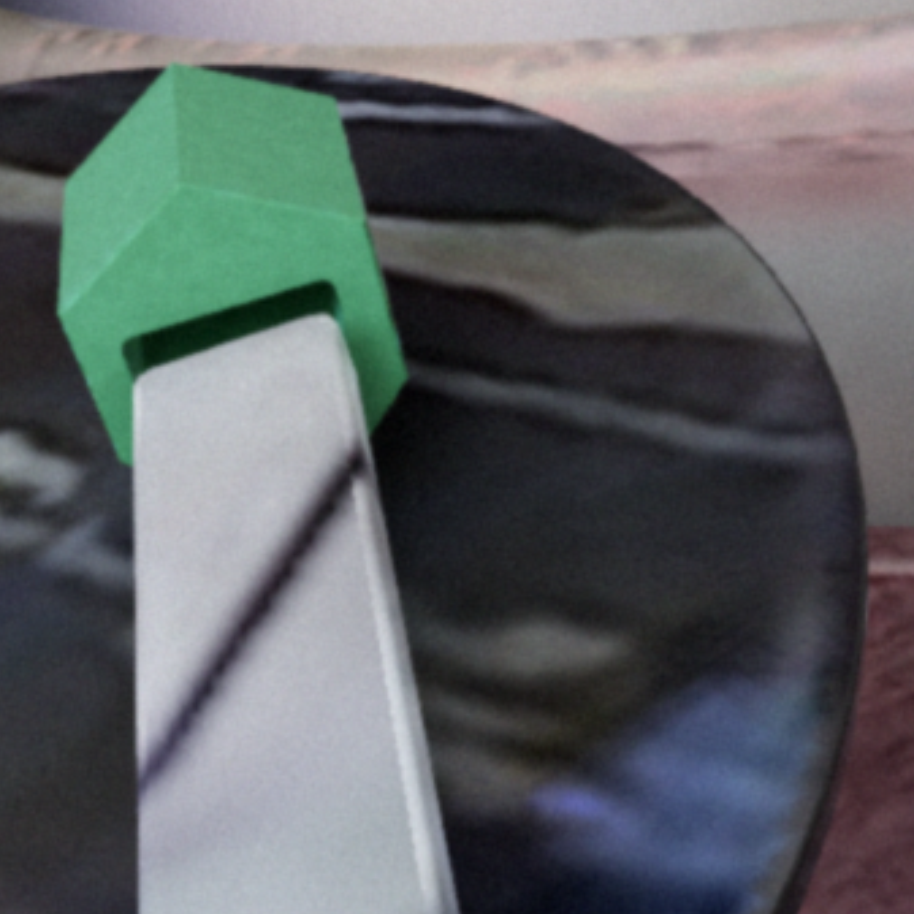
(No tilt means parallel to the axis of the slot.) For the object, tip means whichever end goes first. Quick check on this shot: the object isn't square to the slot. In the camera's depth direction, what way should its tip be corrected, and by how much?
Away from the camera, 2°
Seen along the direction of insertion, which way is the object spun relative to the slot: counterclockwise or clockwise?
It's spun counterclockwise.
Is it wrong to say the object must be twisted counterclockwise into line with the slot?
Yes
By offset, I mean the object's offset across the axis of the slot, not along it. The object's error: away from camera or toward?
Away from the camera.
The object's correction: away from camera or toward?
Toward the camera.
